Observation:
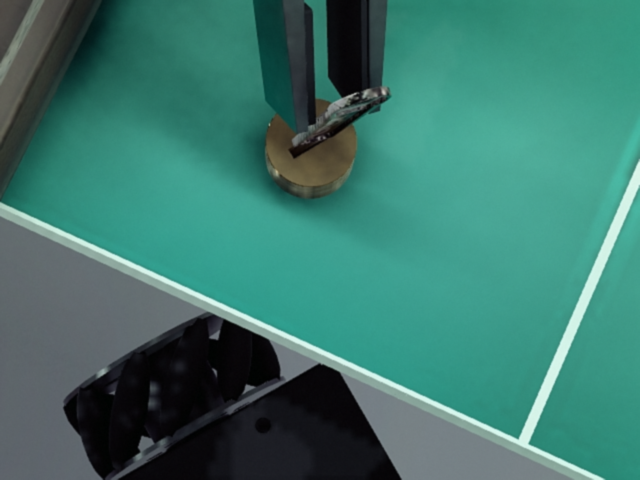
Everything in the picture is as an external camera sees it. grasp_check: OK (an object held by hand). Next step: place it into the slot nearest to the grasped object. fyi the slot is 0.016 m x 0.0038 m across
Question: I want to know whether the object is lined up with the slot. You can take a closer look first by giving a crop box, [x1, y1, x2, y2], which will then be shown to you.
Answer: [250, 60, 380, 190]
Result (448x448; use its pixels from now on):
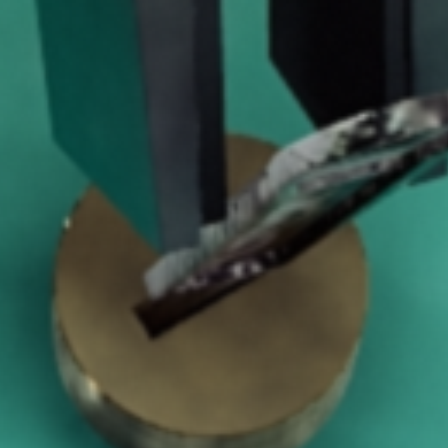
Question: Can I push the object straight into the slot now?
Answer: Not yet. Swing the object's rear end 16.5° left, pivoting on its leading end. Twist it 12.8° counterclockwise, as seen from its rear end. Then slide it straight in.
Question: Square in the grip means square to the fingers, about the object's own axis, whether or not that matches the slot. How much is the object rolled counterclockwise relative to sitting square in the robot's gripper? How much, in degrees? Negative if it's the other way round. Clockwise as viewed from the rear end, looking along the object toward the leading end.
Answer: -1.0
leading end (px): (215, 269)
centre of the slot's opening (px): (211, 282)
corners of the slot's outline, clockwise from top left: (131, 308), (271, 225), (291, 257), (151, 340)
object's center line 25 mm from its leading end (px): (300, 204)
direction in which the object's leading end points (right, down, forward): [-0.32, 0.18, 0.93]
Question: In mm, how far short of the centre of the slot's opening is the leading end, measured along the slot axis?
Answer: Unclear from nearly end-on: roughly 0 to 17 mm. A side view would help.
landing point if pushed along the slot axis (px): (214, 278)
